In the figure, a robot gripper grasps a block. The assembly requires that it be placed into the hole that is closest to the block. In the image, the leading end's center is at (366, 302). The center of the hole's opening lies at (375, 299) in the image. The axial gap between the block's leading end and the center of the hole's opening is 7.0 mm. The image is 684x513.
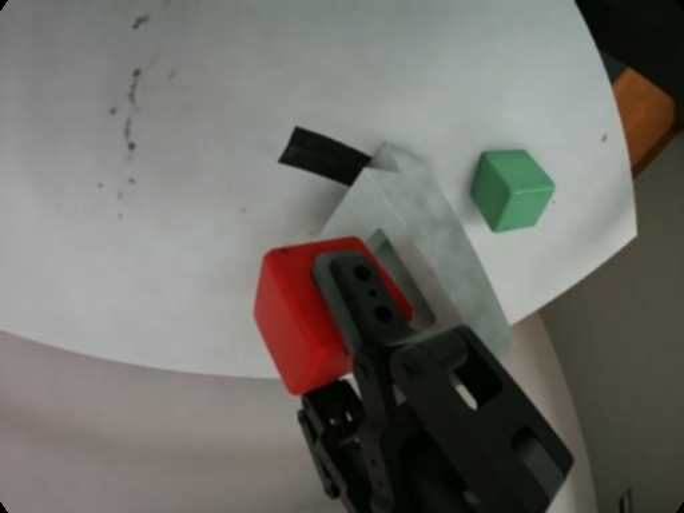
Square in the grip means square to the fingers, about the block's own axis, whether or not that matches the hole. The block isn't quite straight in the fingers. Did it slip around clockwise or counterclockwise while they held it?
It slipped around counterclockwise, 6.6 degrees.

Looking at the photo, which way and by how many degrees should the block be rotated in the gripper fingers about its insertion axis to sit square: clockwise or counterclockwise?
clockwise, 6.6°

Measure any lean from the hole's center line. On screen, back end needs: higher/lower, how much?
Higher, 2.2°

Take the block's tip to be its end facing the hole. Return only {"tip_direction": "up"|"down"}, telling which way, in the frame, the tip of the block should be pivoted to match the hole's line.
{"tip_direction": "down"}

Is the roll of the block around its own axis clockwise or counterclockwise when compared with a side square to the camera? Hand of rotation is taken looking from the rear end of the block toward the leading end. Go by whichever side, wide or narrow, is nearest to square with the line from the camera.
counterclockwise

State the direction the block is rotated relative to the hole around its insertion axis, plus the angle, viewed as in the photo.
counterclockwise, 8.2°

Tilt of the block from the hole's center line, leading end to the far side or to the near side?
near side

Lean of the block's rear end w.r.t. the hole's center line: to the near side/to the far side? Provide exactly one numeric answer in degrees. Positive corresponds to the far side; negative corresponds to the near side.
5.0
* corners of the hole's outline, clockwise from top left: (379, 225), (438, 321), (371, 363), (330, 283)
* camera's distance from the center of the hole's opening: 14.7 cm
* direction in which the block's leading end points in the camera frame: [0.81, -0.16, 0.57]
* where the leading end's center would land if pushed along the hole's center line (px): (376, 299)
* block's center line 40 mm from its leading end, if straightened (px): (294, 321)
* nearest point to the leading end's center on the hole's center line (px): (365, 302)
